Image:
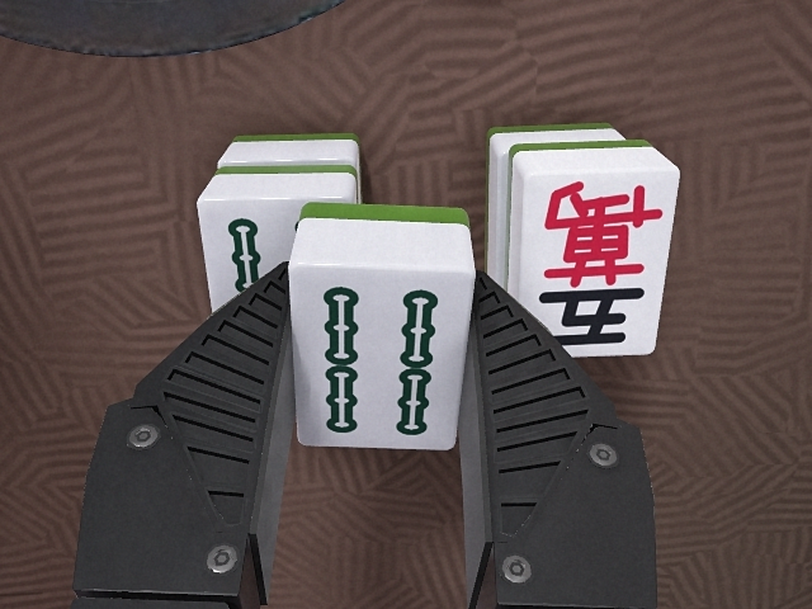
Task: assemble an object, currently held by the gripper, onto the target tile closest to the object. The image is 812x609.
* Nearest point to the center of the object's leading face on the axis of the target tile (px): (279, 304)

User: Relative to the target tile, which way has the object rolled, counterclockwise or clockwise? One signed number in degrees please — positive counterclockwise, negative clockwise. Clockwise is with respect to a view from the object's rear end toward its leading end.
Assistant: -3

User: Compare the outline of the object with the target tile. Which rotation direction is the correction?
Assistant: Counterclockwise
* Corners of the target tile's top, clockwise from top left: (193, 196), (353, 194), (360, 380), (220, 383)
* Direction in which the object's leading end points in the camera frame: [0.00, -0.58, 0.81]

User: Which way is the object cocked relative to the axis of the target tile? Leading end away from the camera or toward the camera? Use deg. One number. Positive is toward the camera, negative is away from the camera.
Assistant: 9

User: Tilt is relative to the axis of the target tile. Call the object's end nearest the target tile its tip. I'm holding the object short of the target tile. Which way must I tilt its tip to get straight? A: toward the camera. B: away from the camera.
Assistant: B

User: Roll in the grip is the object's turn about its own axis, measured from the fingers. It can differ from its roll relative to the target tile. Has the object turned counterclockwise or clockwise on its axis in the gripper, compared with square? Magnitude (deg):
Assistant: Counterclockwise, 1°
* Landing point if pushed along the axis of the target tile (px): (382, 287)

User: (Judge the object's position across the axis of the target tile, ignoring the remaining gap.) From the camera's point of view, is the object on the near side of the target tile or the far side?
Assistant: The near side.

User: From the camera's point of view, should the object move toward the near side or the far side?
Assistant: Toward the far side.
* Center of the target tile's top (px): (282, 294)
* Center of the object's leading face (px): (382, 297)
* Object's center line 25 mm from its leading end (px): (379, 366)
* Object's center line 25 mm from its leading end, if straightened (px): (381, 352)
